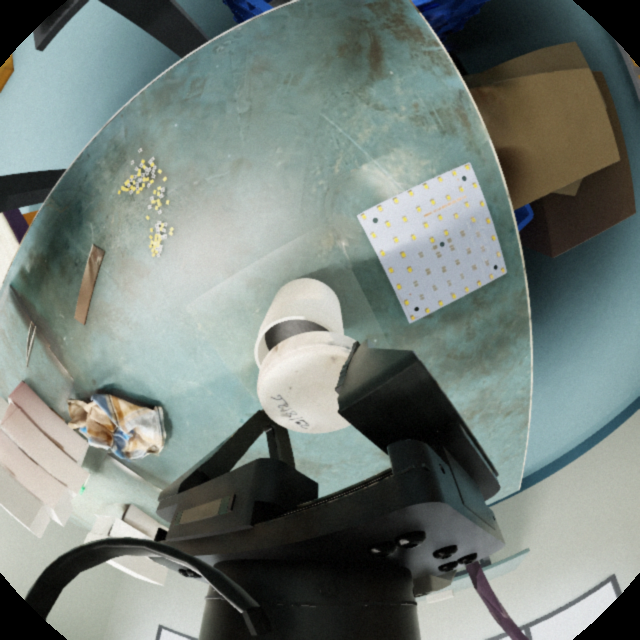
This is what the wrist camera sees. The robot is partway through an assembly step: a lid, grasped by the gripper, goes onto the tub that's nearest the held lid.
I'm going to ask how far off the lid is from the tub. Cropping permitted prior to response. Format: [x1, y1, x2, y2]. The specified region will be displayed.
[160, 250, 390, 480]
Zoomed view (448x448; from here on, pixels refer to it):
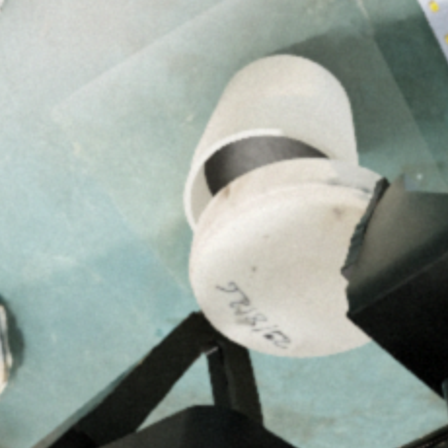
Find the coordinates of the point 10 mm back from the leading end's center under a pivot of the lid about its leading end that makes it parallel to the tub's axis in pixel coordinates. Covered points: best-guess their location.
[305, 273]
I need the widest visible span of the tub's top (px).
177
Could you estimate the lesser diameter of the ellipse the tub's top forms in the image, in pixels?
147
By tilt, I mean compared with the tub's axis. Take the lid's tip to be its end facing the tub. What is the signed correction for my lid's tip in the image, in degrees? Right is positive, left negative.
6°
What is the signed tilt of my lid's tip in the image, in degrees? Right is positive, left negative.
-6°
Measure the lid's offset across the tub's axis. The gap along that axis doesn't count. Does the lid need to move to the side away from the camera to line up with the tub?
No
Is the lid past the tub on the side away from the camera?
Yes
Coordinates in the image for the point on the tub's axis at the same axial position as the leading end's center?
[266, 239]
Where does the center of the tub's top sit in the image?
[270, 209]
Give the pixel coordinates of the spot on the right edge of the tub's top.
[359, 217]
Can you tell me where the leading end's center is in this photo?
[306, 250]
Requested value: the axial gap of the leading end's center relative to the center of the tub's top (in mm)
15.2
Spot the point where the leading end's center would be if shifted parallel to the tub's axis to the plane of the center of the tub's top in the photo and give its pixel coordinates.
[307, 219]
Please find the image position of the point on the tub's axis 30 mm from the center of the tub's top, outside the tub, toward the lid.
[261, 274]
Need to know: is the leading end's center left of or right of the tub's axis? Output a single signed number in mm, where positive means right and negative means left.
11.2
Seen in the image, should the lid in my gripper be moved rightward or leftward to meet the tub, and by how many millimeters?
Leftward, 11.2 mm
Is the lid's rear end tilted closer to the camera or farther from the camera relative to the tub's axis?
farther
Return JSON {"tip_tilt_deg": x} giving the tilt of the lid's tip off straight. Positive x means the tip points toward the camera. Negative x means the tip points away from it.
{"tip_tilt_deg": 5}
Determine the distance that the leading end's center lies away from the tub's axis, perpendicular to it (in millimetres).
11.5
